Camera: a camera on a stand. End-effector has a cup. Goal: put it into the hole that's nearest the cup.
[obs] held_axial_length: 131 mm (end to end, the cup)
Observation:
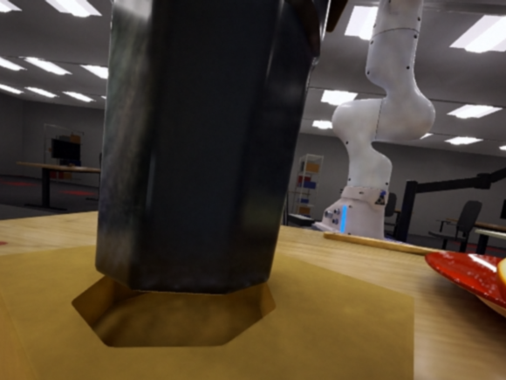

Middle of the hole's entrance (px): (189, 286)
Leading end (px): (192, 269)
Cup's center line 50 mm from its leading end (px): (212, 130)
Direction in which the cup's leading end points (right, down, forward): [-0.13, 0.99, -0.05]
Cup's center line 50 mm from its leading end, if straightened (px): (208, 123)
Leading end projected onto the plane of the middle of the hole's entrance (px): (191, 281)
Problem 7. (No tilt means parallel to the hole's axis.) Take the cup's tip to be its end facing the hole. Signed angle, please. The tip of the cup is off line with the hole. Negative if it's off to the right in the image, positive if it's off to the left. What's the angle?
2.0°
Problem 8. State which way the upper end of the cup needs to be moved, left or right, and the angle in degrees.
Left, 2.0 degrees
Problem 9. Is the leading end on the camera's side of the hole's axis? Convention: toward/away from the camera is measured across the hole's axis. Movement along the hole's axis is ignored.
No
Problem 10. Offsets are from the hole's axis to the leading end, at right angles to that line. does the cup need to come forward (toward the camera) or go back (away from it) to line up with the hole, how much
forward, 4.0 mm
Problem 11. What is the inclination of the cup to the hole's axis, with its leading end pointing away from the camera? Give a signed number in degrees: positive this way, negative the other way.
-8.0
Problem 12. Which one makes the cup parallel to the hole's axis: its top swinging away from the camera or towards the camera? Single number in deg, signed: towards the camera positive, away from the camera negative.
8.0
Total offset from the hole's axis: 4.0 mm
